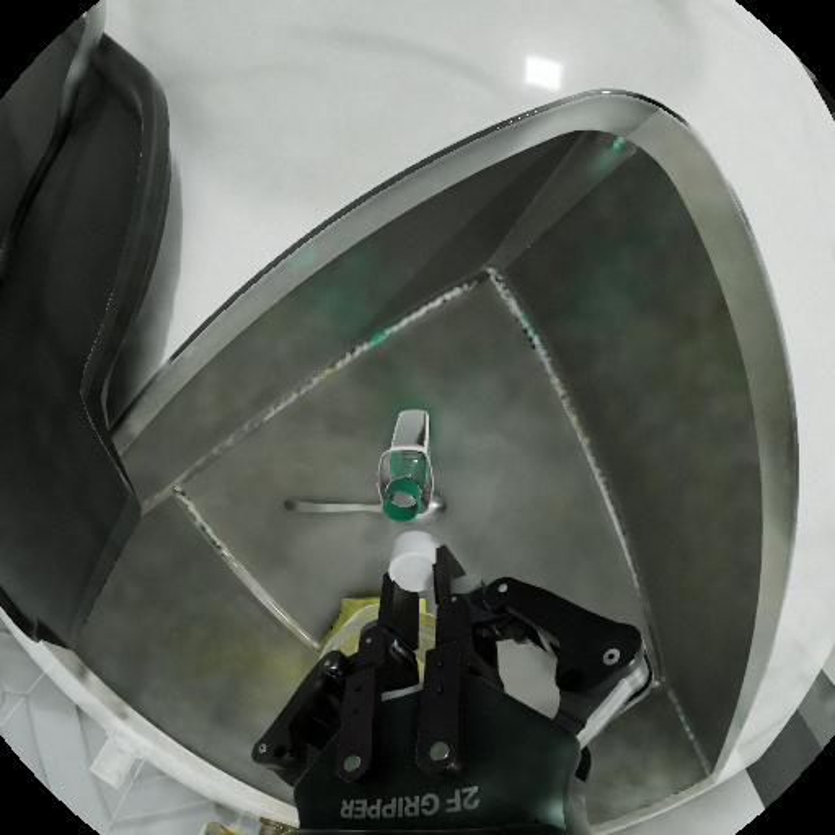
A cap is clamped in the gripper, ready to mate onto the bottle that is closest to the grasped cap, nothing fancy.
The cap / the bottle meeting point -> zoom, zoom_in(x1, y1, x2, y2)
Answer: zoom_in(330, 440, 500, 610)
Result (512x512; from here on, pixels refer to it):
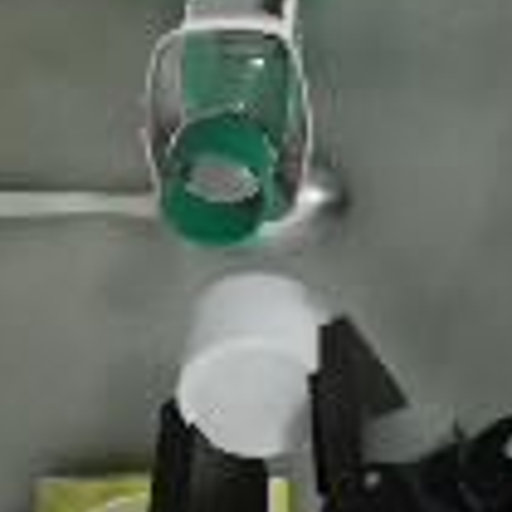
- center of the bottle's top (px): (213, 200)
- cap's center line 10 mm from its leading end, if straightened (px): (256, 371)
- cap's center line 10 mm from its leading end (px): (256, 370)
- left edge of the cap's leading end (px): (188, 322)
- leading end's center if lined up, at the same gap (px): (196, 289)
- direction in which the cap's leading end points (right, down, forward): [0.05, -0.25, 0.97]
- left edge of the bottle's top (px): (158, 192)
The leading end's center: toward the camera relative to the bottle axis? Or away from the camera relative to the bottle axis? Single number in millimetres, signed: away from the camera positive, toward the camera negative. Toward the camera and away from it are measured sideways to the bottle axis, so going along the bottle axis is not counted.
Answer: +7
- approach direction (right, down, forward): [0.05, -0.27, 0.96]
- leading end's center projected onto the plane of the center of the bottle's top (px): (269, 240)
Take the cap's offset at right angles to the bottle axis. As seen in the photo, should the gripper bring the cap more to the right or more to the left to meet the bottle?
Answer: It should bring it more to the left.
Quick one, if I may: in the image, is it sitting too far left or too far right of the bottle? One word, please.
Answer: right
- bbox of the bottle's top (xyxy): [158, 151, 269, 247]
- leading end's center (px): (260, 332)
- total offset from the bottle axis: 13 mm
